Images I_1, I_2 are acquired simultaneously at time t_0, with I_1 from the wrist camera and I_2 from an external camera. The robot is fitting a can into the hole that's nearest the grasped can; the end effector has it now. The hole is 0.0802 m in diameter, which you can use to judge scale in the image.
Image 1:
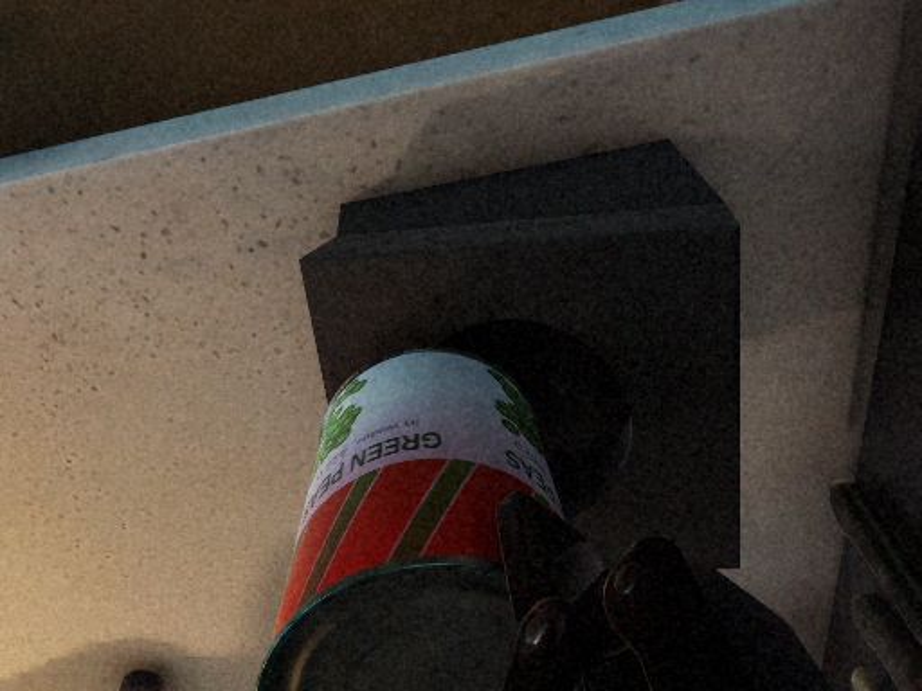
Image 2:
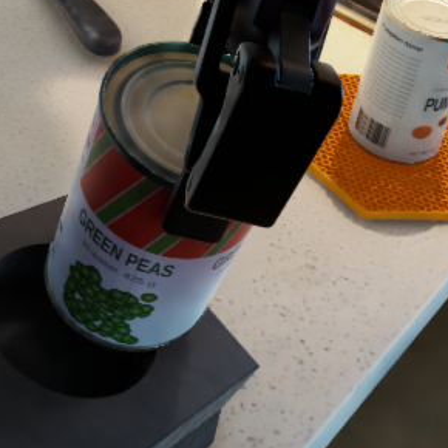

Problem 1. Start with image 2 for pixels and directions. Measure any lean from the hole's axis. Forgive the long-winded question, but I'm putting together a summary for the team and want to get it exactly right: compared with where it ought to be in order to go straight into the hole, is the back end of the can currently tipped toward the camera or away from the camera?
Toward
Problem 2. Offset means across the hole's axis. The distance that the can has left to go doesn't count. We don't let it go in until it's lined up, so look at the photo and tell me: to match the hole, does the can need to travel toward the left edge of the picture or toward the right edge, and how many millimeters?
Toward the left edge, 9.7 mm
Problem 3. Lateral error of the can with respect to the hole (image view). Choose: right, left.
Right
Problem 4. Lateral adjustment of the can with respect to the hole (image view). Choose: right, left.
Left
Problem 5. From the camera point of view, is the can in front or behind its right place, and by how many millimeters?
Behind, 25.9 mm
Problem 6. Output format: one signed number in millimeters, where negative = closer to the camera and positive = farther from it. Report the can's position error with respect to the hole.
25.9
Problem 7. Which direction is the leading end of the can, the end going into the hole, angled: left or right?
right
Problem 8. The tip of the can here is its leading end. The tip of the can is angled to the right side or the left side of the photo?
It is angled to the right side.
